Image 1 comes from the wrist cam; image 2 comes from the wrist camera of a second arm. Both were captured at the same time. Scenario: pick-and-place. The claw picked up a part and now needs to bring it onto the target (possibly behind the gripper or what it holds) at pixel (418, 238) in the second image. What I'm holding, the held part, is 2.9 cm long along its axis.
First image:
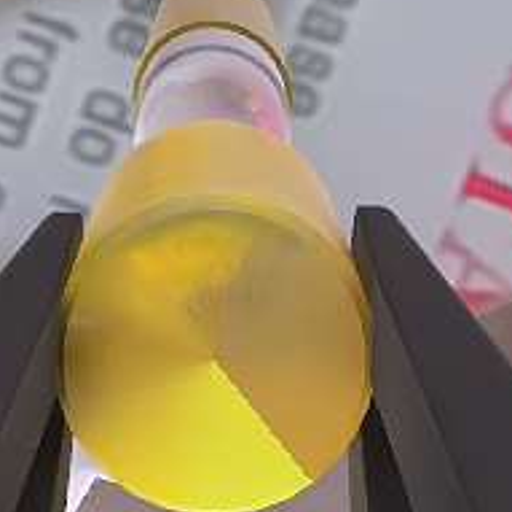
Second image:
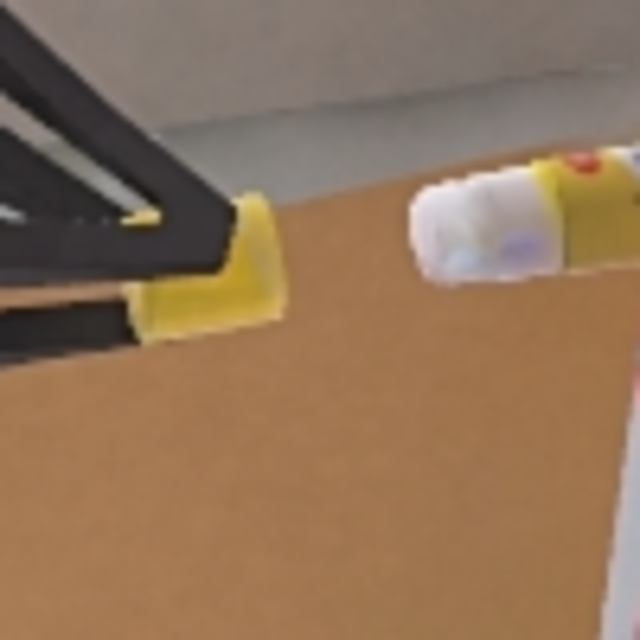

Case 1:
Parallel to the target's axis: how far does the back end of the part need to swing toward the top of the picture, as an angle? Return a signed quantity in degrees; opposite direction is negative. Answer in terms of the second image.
1.4
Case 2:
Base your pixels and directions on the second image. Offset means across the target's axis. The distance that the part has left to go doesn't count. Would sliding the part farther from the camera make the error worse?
Yes
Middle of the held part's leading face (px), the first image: [213, 244]
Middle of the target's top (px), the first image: [211, 149]
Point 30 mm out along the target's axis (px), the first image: [209, 223]
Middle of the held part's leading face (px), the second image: [268, 256]
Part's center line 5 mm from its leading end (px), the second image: [244, 260]
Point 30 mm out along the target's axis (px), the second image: [280, 260]
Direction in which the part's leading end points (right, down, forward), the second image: [0.96, -0.13, 0.23]
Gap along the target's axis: 32.2 mm
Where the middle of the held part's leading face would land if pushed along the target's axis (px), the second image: [415, 233]
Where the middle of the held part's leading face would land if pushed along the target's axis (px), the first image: [214, 161]
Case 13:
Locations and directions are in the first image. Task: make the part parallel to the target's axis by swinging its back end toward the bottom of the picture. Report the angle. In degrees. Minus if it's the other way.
1.4
